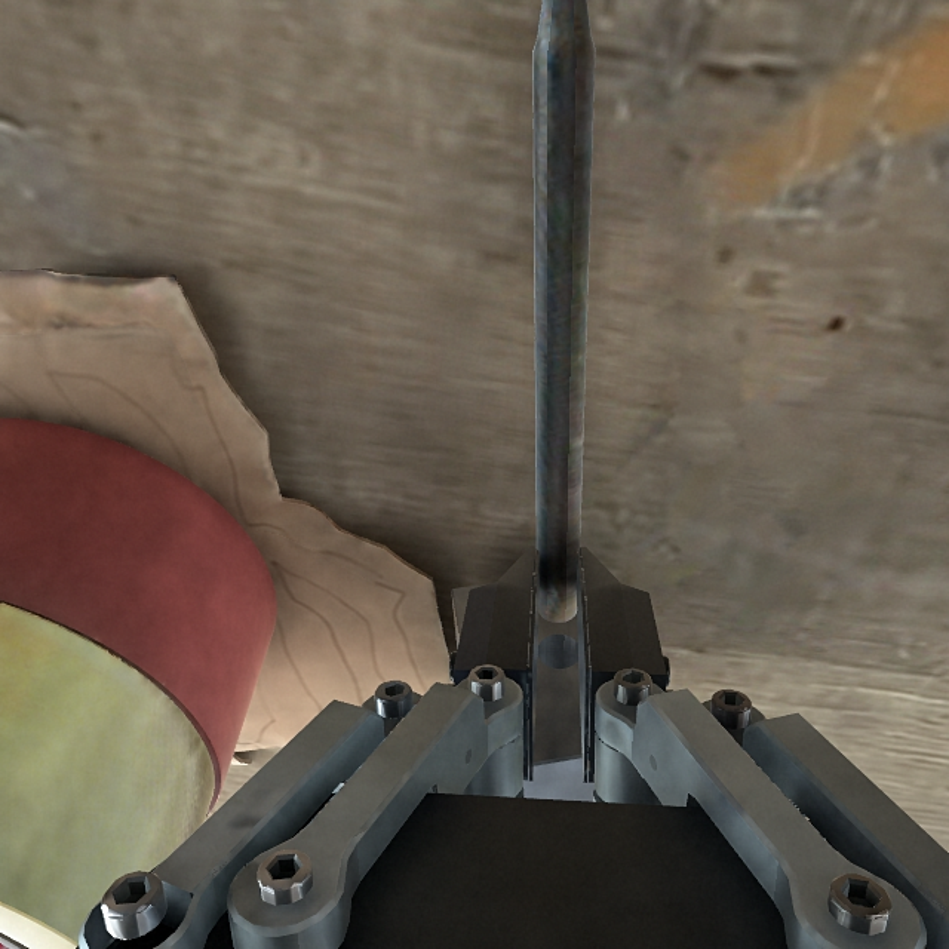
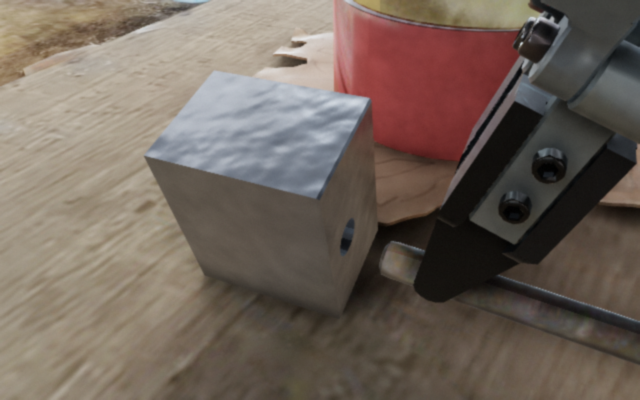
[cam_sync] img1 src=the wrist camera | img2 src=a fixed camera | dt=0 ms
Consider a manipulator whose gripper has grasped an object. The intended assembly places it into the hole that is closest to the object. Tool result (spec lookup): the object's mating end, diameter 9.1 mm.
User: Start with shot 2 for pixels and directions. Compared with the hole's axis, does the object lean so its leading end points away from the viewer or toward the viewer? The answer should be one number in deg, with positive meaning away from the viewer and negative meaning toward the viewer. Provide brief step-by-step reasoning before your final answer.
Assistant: If it were straight, the object would be seen about 79° from end-on
It's seen about 82° from end-on
Its rear end leans 82 - 79 = 3° away from the viewer, so its leading end points toward the viewer
So: -3
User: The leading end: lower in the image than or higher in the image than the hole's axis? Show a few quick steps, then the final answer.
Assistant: Leading end at (382, 256), hole at (347, 237)
Gap along the axis ≈ 9.3 mm
Pushed straight in, it lands at (348, 246)
Its miss has a component of 9.0 px toward the bottom of the picture
Scale that way ≈ 3.96 px/mm
Offset = 9.0 / 3.96 = 2.3 mm
So: Lower
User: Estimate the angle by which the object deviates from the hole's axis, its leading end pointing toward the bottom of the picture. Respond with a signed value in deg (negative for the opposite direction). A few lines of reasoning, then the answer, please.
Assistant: Leading end at (382, 256)
50 mm back along its center line: (594, 328)
If it were straight, that would be at (600, 316)
The difference has a component of 13.2 px toward the bottom of the picture
At about 4.53 px/mm, that's 13.2 / 4.53 = 2.9 mm
Its rear end leans asin(2.9 / 50) = 3° that way, so its leading end points toward the top of the picture
So: -3
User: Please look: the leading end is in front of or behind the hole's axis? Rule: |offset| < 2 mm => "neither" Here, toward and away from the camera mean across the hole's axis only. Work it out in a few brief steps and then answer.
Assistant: Shot 2: leading end at (382, 256), hole at (347, 237)
Shot 1: leading end at (557, 612), hole at (559, 651)
Let g be the gap along the axis, d the offset away from shot 2's camera, and s the offset downward in shot 2
s ≈ 2.3 mm
In shot 2 it looks 9.7 mm out along the axis: 0.96 g + 0.26 d = 9.7
In shot 1 it looks -0.5 mm across the axis (right is positive): -0.73 d + 0.69 s = -0.5
Solving: g = 9.3 mm, d = 2.9 mm
So: Behind
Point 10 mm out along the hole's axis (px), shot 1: (559, 622)
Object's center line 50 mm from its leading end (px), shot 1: (560, 422)
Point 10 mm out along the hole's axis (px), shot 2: (385, 247)
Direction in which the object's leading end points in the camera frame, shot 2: [-0.91, -0.29, 0.28]
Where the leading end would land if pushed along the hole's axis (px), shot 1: (557, 638)
